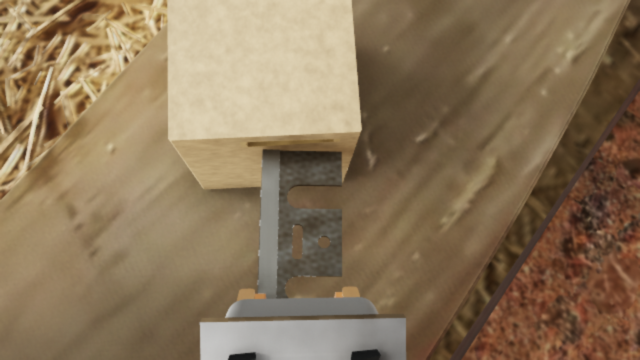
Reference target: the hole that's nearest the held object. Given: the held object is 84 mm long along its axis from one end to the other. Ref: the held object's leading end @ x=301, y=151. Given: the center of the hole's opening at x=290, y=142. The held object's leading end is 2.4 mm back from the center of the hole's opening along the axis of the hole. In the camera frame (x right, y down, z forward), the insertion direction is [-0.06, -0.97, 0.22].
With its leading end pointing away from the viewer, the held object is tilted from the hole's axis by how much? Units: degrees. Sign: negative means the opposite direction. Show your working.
If it were straight, the held object would be seen about 74° from end-on
It's seen about 72° from end-on
Its tail end leans 74 - 72 = 2° toward the viewer, so its leading end points away from the viewer
Answer: 2

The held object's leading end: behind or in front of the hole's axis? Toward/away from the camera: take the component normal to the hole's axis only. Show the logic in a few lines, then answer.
Leading end at x=301, y=151, hole at x=290, y=142
Gap along the axis ≈ 2.4 mm
Pushed straight in, it lands at x=301, y=143
Its miss has a component of 1.9 px away from the viewer
Scale that way ≈ 0.91 px/mm
Offset = 1.9 / 0.91 = 2.1 mm
Answer: behind
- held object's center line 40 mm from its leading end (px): x=299, y=281
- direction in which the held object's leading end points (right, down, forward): [0.01, -0.96, 0.27]
